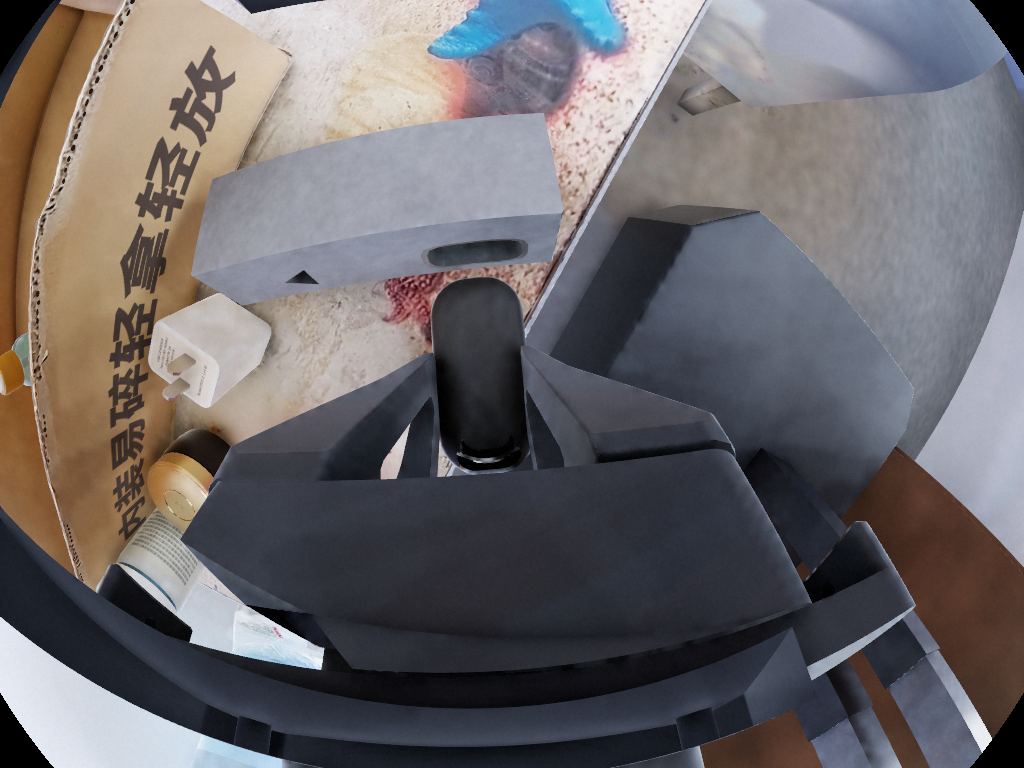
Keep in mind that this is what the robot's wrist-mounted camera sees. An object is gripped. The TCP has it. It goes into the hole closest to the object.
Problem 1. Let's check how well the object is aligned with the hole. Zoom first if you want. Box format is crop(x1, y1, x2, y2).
crop(260, 220, 590, 550)
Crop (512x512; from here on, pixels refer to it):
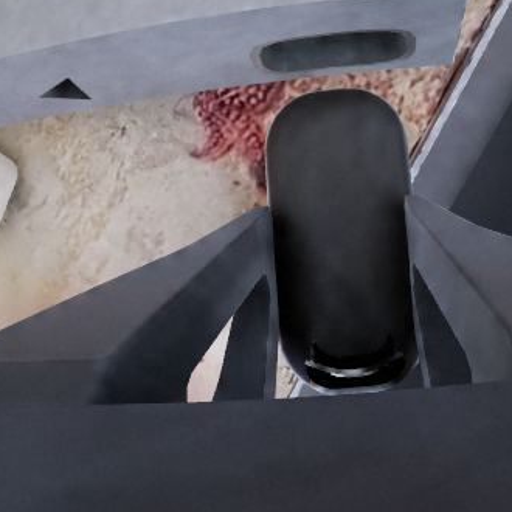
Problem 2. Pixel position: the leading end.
(331, 93)
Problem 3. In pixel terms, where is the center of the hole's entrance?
(333, 51)
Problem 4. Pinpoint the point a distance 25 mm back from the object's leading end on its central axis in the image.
(341, 210)
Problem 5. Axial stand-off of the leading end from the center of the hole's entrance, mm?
8.8 mm
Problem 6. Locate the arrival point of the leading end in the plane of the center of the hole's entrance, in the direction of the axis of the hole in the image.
(328, 55)
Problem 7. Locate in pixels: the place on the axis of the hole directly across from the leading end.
(336, 89)
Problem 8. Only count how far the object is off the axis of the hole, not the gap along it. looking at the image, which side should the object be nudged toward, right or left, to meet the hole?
right
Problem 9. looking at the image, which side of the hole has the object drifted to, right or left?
left
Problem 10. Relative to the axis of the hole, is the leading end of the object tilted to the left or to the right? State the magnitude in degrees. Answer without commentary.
0°
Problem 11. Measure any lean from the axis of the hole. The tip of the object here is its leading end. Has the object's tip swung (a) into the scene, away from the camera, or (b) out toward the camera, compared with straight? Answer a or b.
b
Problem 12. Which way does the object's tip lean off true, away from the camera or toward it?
Toward
